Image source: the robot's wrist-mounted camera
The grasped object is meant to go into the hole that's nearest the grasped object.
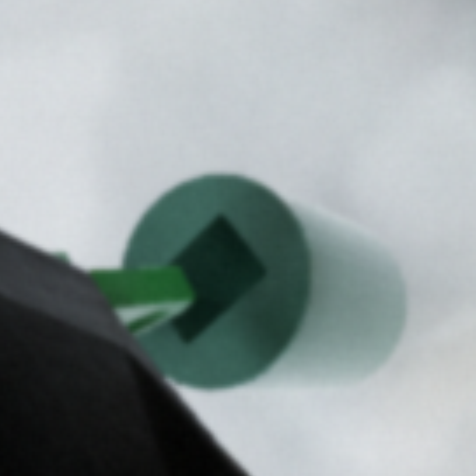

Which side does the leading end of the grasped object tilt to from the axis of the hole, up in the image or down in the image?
up

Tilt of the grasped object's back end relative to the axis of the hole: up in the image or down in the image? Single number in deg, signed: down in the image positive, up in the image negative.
7.4

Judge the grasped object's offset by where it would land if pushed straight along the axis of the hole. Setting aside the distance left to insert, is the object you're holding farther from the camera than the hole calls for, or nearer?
Nearer

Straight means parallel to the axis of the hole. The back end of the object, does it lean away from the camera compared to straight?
No

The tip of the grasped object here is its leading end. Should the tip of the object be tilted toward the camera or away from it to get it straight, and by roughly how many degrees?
Toward the camera, 8.9°

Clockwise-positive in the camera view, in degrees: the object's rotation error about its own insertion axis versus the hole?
12.8°

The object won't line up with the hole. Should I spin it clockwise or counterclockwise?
Spin it 12.8° counterclockwise.

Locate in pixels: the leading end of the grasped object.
[158, 304]

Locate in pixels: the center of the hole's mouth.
[203, 279]

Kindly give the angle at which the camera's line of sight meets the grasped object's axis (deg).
28.2

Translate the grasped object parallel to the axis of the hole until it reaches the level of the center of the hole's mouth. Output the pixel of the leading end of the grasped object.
[204, 311]

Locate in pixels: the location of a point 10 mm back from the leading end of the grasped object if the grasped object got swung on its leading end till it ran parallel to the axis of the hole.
[122, 299]

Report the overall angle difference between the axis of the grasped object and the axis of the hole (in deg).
11.6
